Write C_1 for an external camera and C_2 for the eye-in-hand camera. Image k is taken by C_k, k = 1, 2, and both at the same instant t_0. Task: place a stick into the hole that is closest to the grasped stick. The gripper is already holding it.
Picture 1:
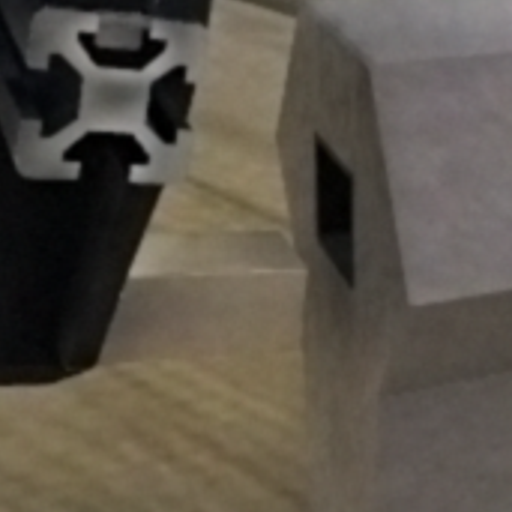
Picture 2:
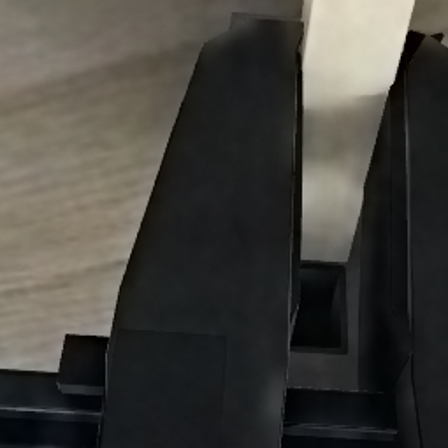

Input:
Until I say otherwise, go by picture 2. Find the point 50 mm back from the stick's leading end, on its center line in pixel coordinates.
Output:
x=352, y=13
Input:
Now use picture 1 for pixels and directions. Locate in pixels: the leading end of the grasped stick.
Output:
x=289, y=289
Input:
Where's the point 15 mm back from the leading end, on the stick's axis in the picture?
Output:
x=150, y=296
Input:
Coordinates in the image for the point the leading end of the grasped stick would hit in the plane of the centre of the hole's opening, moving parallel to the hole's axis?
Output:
x=331, y=282
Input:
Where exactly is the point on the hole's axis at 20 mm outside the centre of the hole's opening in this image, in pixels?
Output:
x=143, y=236
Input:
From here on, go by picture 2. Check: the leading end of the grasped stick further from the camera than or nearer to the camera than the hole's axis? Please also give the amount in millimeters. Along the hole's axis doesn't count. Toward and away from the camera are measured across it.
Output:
further, 9.7 mm
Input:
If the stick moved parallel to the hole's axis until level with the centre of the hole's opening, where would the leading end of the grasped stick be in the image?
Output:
x=308, y=246
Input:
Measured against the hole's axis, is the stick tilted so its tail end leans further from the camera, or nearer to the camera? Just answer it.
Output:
nearer
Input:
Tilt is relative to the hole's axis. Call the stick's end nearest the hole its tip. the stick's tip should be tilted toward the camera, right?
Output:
yes
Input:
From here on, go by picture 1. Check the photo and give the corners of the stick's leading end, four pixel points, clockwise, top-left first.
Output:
x=280, y=228, x=309, y=268, x=298, y=351, x=270, y=308
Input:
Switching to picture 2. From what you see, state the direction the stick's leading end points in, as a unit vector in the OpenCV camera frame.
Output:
[-0.07, 0.64, 0.77]
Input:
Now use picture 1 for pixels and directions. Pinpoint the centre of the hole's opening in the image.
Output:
x=334, y=209
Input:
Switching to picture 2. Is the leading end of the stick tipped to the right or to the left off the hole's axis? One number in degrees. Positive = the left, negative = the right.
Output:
0
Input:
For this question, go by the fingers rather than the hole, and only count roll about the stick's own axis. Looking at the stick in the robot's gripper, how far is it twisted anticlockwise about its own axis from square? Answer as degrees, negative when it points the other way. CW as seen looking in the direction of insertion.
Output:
0
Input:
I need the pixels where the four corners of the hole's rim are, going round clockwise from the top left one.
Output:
x=256, y=265, x=339, y=271, x=341, y=348, x=254, y=343
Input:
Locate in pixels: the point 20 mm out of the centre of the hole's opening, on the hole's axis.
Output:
x=314, y=221
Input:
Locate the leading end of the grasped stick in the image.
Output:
x=311, y=227
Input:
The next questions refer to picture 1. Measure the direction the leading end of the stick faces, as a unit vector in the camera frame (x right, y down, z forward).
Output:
[0.86, -0.02, 0.51]
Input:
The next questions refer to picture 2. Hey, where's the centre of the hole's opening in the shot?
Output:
x=297, y=306
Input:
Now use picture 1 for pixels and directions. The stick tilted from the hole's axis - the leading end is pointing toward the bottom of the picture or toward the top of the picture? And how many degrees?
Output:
down, 6°
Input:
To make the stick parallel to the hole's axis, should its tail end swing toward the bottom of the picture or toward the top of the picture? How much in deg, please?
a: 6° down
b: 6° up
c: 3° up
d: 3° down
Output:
a
